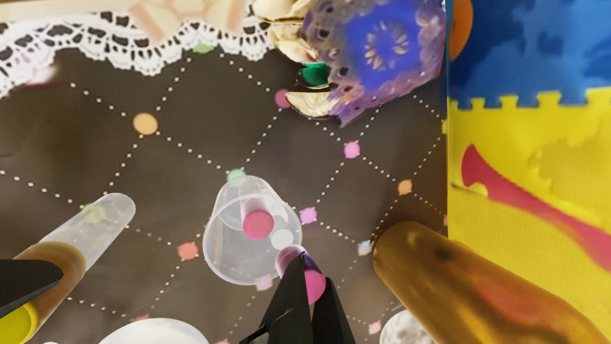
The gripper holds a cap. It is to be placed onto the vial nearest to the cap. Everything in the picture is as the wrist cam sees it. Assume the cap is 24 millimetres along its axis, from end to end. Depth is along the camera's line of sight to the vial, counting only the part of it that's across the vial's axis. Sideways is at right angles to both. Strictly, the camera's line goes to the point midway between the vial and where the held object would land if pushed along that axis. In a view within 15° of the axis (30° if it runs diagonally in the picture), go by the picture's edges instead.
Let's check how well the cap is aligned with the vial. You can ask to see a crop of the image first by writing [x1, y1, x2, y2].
[240, 210, 340, 310]
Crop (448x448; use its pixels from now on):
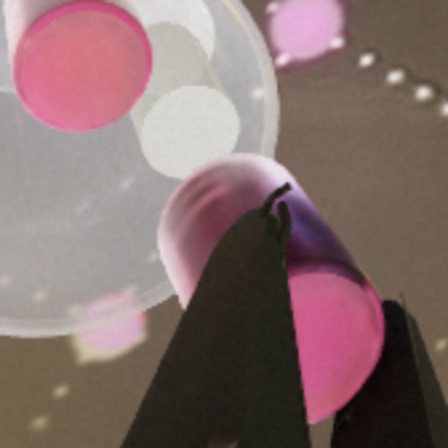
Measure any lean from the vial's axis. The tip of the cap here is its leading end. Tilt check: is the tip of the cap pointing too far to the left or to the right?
left
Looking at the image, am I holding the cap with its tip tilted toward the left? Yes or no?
Yes
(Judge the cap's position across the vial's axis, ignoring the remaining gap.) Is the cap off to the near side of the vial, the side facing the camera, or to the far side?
far
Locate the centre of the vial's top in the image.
(190, 132)
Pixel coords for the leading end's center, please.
(232, 225)
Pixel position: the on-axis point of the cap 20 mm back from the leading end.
(292, 326)
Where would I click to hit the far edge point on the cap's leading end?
(259, 286)
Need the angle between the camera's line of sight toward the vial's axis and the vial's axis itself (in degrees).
29°
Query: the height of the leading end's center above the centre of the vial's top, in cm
1.88 cm
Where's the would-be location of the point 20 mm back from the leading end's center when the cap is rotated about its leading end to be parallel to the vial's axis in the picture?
(281, 338)
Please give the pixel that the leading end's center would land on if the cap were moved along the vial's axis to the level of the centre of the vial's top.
(197, 145)
